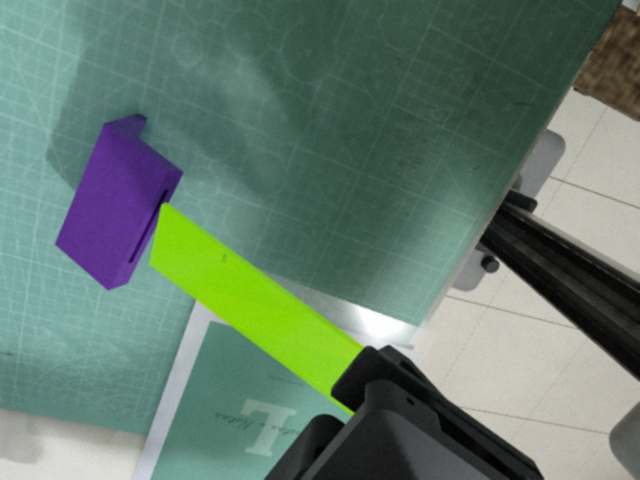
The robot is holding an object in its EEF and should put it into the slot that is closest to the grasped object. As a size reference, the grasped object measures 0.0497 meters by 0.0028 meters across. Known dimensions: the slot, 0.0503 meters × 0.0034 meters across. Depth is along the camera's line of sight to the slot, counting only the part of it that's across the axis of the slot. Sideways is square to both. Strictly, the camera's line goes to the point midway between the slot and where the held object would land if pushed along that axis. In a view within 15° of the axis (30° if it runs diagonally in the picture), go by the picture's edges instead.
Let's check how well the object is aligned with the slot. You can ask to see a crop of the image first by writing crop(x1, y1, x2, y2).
crop(80, 80, 430, 430)
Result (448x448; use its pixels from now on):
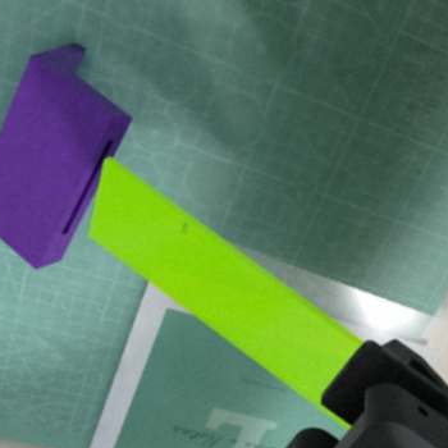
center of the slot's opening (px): (86, 188)
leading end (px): (97, 198)
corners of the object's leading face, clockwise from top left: (103, 159), (108, 156), (92, 232), (88, 235)
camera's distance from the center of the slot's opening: 22.1 cm
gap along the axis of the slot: 6.7 mm
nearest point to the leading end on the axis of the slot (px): (98, 198)
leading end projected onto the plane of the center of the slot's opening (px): (86, 189)

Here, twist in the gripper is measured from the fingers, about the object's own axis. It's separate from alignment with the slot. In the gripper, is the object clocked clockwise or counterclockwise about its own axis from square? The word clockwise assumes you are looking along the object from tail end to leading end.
counterclockwise

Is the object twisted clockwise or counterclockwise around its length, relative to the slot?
counterclockwise

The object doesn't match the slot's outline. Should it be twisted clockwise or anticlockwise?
clockwise

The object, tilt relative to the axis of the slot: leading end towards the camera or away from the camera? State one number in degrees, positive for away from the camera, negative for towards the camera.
-3.9

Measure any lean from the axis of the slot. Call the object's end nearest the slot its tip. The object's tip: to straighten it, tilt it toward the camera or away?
Away, by 3.9°.

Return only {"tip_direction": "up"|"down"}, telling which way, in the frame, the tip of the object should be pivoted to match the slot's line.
{"tip_direction": "up"}

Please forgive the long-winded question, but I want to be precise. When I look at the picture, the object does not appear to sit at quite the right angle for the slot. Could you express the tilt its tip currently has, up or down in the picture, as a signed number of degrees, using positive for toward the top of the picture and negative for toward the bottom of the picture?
-2.6°
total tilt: 4.7°
